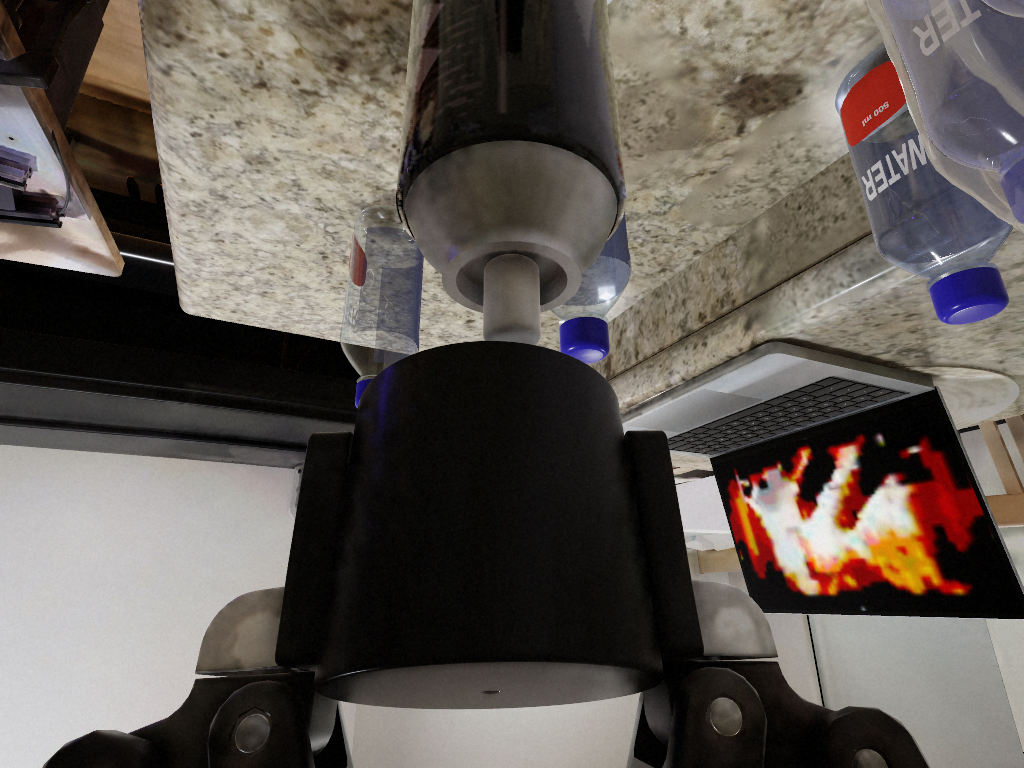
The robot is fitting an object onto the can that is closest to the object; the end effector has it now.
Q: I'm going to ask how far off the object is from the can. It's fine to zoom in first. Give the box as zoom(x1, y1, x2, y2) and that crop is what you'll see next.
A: zoom(260, 200, 650, 590)
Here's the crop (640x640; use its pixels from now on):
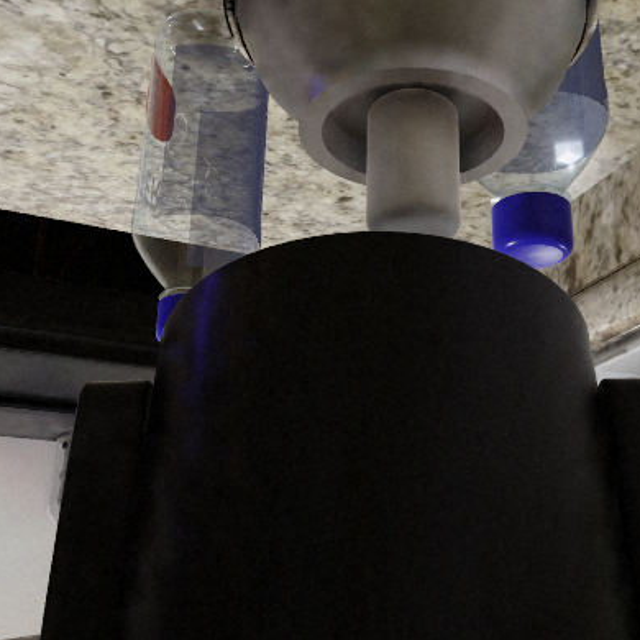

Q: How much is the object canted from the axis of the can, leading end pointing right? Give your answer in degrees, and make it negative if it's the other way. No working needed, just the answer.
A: -1.0

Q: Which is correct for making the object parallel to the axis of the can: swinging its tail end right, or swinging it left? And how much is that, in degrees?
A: 1.0° left

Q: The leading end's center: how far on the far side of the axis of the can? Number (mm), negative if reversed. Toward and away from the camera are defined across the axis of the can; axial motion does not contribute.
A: +3.2

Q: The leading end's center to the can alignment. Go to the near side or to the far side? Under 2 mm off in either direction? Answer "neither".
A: near side

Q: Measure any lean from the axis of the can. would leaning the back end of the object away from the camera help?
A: yes
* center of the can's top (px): [413, 232]
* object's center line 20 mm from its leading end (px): [378, 521]
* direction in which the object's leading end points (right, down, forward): [-0.03, -0.81, 0.59]

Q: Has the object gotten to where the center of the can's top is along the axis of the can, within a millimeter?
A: no
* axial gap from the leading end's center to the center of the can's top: 16.5 mm
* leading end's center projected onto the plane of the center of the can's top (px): [378, 243]
